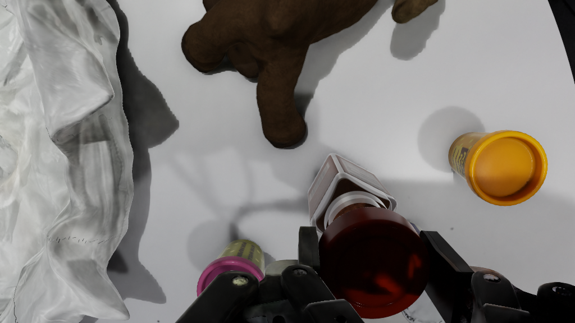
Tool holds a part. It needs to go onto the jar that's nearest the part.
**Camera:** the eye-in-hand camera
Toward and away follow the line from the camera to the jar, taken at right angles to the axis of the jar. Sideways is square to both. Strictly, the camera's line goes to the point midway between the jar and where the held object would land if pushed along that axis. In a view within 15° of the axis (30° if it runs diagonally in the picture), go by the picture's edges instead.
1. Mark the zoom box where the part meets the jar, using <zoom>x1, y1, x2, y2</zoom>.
<zoom>230, 113, 440, 323</zoom>
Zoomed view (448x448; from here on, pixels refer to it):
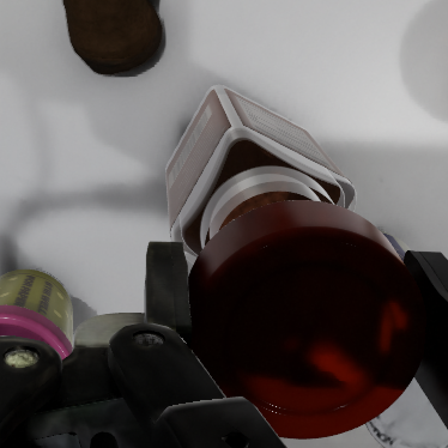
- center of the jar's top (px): (277, 252)
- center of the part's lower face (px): (294, 302)
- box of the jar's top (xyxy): [204, 181, 351, 321]
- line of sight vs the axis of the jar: 23°
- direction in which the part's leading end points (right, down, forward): [0.01, -0.26, 0.96]
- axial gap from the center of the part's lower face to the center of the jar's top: 48.4 mm
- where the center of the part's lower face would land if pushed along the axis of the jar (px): (262, 222)

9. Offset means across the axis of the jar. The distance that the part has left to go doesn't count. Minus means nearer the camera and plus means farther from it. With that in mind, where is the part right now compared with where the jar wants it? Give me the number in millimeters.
-9.1 mm

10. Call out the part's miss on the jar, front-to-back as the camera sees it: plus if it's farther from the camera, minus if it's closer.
-9.1 mm

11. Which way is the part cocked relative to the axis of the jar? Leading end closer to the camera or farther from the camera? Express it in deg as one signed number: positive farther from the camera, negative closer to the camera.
-5

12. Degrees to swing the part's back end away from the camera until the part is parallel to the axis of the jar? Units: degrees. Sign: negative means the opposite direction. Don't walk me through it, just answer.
-5
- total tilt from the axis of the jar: 5°
